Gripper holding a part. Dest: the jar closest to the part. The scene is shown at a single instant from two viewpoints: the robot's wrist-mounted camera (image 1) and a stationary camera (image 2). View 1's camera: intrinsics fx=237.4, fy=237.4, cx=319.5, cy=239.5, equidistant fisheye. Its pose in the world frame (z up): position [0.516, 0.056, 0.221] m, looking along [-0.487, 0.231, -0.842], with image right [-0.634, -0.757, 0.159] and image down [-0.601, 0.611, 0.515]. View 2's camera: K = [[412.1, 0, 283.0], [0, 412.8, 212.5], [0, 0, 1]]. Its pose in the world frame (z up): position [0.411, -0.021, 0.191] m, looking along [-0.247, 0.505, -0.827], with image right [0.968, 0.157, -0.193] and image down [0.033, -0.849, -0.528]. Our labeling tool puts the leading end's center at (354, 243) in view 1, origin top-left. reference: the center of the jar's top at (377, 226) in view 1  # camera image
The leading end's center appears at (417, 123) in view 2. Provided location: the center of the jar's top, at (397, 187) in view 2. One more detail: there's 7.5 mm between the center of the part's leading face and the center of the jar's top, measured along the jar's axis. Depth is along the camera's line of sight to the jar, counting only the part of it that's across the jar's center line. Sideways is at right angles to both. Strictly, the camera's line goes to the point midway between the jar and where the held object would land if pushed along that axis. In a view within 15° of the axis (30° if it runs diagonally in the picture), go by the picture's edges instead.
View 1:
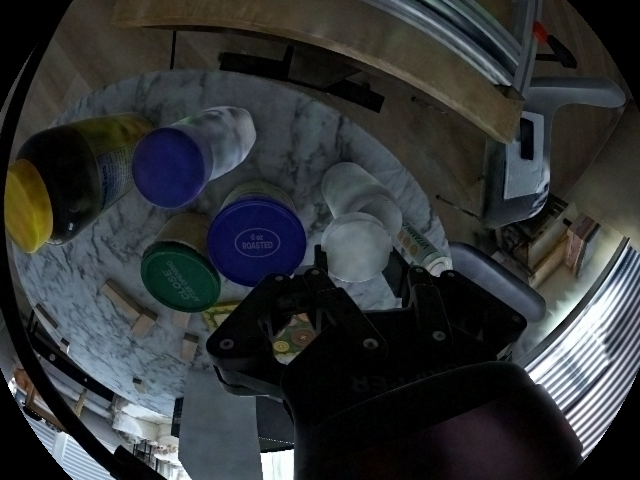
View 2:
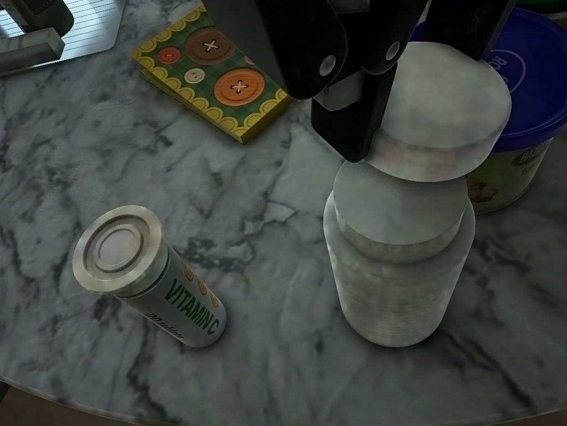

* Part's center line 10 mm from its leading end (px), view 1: (357, 250)
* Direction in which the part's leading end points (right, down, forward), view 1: [-0.03, -0.43, 0.90]
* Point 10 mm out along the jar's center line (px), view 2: (399, 167)
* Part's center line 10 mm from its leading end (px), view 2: (425, 99)
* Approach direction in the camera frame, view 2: [0.19, 0.53, 0.83]
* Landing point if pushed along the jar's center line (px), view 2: (415, 139)
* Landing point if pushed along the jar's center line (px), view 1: (352, 238)
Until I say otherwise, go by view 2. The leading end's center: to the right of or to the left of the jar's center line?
Right
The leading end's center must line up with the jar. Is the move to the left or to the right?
Left
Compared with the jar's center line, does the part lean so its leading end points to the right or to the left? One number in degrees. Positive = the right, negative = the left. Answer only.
-9.2
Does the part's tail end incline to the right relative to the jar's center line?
Yes
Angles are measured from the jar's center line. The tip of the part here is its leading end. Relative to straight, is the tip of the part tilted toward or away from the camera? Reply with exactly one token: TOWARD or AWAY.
TOWARD
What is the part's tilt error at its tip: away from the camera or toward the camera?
The tip is off by 2.3° toward the camera.
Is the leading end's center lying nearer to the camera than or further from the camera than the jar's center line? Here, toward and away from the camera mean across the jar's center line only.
Further
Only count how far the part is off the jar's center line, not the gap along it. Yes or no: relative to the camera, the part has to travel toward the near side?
Yes
